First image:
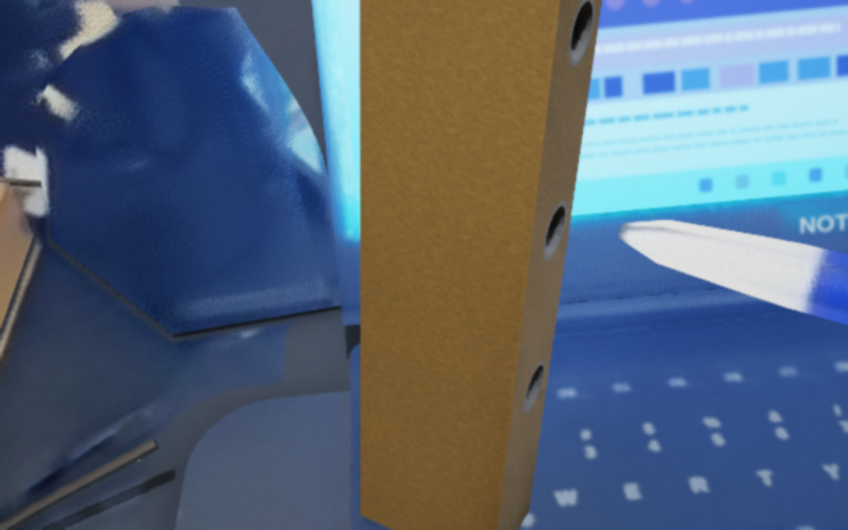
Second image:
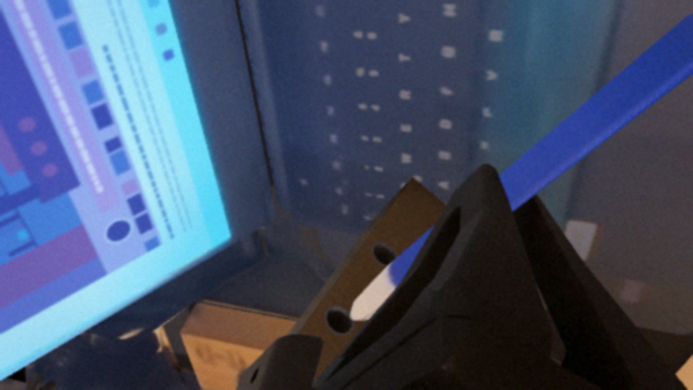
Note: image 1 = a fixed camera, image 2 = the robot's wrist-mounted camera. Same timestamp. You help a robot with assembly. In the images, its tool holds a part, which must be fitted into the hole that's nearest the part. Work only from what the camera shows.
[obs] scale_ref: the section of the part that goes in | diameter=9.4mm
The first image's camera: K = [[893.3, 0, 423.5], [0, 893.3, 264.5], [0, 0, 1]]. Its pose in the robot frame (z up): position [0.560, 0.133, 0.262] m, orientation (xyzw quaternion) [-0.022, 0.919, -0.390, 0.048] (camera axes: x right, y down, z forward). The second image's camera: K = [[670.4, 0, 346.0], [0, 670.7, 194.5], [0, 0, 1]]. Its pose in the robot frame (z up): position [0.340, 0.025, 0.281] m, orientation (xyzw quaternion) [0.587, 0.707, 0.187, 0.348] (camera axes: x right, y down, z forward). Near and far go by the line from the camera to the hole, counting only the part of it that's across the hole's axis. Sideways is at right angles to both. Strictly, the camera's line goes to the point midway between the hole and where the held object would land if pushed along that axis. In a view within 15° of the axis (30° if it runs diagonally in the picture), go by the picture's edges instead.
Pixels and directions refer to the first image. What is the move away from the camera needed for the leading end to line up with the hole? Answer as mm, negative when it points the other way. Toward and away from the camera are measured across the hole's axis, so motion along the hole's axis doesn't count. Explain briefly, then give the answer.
The first image: leading end at [621, 230], hole at [555, 230]
The second image: leading end at [353, 316], hole at [339, 320]
Let g be the gap along the axis, d the offset away from the first image's camera, and s the offset downward in the first image
s ≈ -3.5 mm
In the first image it looks 12.0 mm out along the axis: 0.96 g + 0.26 d = 12.0
In the second image it looks 2.4 mm across the axis (down is positive): -0.94 d + 0.34 s = 2.4
Solving: g = 13.5 mm, d = -3.8 mm
Final answer: +3.8
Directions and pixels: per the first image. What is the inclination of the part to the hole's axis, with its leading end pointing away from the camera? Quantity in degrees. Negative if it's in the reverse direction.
+2
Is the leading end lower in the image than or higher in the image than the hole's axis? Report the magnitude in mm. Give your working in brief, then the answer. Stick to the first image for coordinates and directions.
Leading end at [621, 230], hole at [555, 230]
Gap along the axis ≈ 13.5 mm
Pushed straight in, it lands at [555, 212]
Its miss has a component of 17.8 px up in the image
Scale that way ≈ 5.02 px/mm
Offset = 17.8 / 5.02 = 3.5 mm
Final answer: 3.5 mm higher
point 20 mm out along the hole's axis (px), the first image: [652, 258]
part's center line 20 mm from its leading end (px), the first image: [726, 258]
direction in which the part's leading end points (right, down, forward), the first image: [-0.87, -0.27, 0.42]
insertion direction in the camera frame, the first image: [-0.88, -0.28, 0.39]
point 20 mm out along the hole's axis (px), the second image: [364, 297]
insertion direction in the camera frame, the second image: [-0.45, 0.54, 0.71]
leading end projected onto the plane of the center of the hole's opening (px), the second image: [336, 332]
